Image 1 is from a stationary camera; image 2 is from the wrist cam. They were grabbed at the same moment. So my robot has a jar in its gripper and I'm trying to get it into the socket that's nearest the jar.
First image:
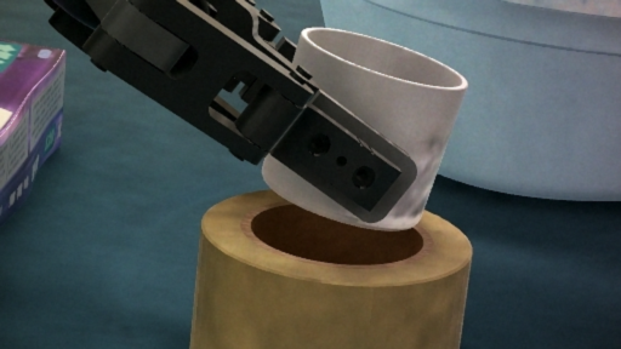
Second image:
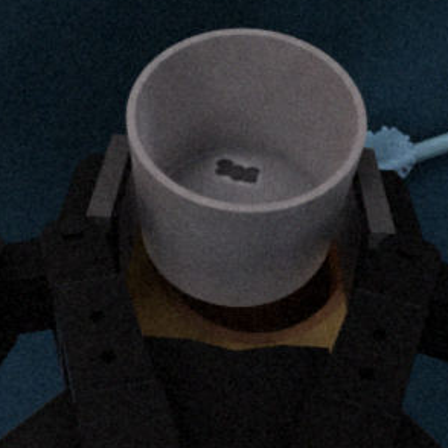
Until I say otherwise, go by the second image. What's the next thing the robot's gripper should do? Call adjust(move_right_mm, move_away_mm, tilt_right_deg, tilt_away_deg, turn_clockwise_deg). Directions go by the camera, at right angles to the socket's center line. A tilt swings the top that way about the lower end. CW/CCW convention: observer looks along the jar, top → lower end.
adjust(5.4, 0.1, 3, -11, 0)
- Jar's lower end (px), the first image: x=338, y=200
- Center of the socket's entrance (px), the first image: x=337, y=232
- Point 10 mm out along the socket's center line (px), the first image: x=340, y=200
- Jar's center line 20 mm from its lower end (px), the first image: x=359, y=137
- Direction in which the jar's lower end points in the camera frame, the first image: [-0.29, 0.92, 0.25]
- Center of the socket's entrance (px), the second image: x=253, y=240
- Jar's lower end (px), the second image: x=235, y=226
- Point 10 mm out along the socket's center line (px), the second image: x=256, y=227
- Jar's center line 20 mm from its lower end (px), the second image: x=239, y=180
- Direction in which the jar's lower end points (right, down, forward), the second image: [0.00, 0.54, 0.84]
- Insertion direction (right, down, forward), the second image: [0.00, 0.36, 0.93]
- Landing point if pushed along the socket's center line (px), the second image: x=234, y=236
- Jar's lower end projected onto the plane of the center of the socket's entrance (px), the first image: x=335, y=226
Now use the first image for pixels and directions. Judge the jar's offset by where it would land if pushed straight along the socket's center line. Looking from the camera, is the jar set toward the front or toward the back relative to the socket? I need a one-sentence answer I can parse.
It is set toward the back.
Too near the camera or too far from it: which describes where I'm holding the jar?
Too far from it.
